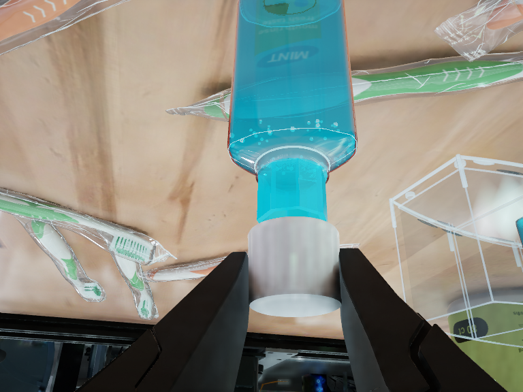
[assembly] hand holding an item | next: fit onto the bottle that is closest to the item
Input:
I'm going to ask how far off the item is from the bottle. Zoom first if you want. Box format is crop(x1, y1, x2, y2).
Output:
crop(190, 170, 380, 360)
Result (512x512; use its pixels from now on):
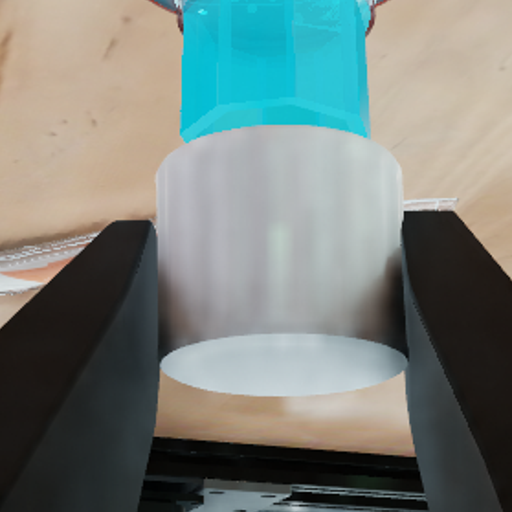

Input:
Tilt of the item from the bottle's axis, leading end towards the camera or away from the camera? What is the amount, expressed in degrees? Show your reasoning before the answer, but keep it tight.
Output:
If it were straight, the item would be seen about 66° from end-on
It's seen about 67° from end-on
Its rear end leans 67 - 66 = 1° away from the camera, so its leading end points towards the camera
Answer: 1° towards

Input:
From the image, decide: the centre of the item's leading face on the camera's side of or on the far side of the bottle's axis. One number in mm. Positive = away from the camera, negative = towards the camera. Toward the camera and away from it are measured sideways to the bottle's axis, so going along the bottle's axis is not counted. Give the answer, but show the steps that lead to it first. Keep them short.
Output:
Leading end at x=277, y=175, bottle at x=275, y=141
Gap along the axis ≈ 2.4 mm
Pushed straight on, it lands at x=277, y=152
Its miss has a component of 11.3 px away from the camera
Scale that way ≈ 4.55 px/mm
Offset = 11.3 / 4.55 = 2.5 mm
Answer: 2.5

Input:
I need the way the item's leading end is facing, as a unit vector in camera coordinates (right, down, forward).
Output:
[0.01, -0.88, 0.47]

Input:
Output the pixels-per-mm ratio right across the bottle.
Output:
10.7

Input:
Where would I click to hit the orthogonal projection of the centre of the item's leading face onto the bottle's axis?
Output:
x=276, y=164

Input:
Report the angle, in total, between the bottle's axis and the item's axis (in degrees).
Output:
1
